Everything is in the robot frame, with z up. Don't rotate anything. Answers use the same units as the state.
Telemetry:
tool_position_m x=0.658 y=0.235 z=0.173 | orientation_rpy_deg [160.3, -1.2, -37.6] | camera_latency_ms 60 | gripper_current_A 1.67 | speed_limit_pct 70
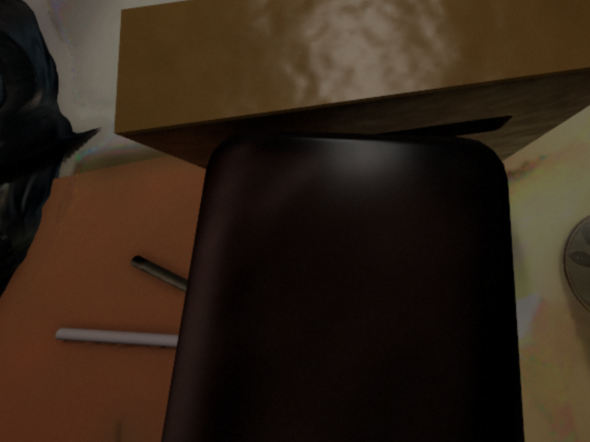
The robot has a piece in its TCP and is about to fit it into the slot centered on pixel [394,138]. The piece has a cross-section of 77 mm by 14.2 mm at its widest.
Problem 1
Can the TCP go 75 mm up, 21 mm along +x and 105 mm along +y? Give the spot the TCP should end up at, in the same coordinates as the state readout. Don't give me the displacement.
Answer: x=0.679 y=0.340 z=0.248
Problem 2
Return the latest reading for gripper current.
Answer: 1.67 A
